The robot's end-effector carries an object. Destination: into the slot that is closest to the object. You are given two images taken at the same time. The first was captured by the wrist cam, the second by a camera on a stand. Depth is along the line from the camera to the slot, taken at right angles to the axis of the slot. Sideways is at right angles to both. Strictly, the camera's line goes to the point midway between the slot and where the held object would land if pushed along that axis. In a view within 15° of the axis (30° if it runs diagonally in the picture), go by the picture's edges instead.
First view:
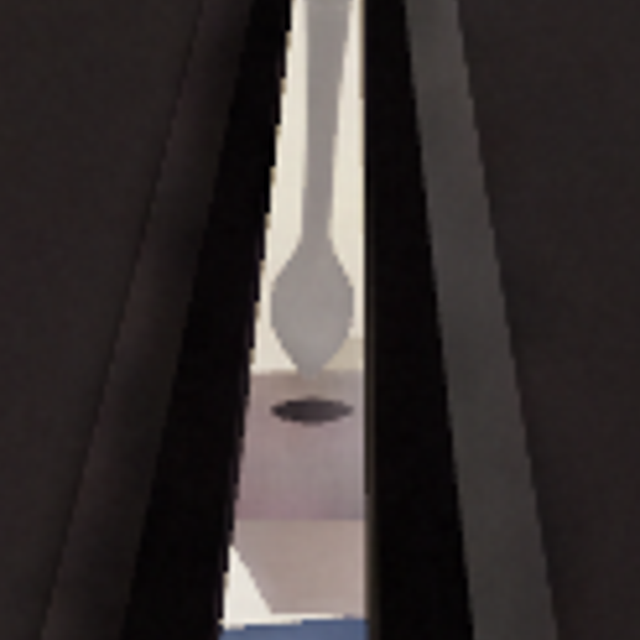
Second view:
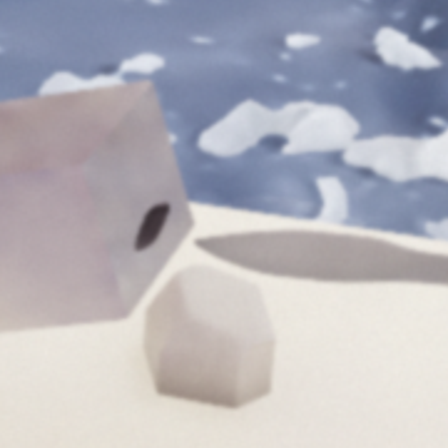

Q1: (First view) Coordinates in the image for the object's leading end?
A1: [308, 377]

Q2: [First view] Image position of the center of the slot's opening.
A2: [311, 411]

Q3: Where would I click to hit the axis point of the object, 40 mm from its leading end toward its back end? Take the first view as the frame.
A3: [324, 74]

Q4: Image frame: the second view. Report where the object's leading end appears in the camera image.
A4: [194, 241]

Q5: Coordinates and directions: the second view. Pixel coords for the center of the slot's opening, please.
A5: [152, 225]

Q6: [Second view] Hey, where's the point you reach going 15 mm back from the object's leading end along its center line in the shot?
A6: [368, 262]

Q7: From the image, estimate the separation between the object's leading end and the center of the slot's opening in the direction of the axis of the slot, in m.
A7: 0.0032 m

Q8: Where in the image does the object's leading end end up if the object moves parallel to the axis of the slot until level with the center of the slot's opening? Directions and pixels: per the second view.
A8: [157, 245]

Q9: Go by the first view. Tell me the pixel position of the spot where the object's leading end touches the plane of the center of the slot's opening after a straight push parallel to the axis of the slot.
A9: [313, 391]

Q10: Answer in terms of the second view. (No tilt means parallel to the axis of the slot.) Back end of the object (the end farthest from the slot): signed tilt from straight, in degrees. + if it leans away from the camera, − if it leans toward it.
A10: -5°

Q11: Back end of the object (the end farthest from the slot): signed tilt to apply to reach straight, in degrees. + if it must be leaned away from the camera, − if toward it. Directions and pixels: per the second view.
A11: 5°

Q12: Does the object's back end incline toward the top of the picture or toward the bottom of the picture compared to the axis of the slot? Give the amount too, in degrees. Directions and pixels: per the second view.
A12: Down, 12 degrees

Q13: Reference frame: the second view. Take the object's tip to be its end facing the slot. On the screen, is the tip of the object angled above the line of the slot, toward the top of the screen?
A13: Yes

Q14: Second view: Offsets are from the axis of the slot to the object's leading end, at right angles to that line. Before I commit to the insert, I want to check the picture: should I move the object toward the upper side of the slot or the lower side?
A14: Move it toward the upper side in the picture.

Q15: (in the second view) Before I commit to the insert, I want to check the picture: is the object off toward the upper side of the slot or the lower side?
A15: It's off toward the lower side in the picture.

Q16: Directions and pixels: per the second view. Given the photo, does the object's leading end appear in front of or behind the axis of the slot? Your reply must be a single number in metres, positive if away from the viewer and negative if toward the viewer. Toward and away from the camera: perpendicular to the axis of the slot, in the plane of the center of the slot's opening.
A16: 0.0006

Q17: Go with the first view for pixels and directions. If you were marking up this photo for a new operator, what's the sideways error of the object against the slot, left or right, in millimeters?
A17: Right, 0.8 mm

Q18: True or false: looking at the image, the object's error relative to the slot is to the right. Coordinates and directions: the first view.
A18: True

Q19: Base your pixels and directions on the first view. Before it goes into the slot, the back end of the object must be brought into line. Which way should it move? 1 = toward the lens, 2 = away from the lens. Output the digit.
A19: 1

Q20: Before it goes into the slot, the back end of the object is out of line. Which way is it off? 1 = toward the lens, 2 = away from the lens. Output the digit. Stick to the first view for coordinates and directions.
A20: 2

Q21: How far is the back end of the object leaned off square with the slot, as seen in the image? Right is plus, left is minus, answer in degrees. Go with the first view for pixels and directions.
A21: 12°
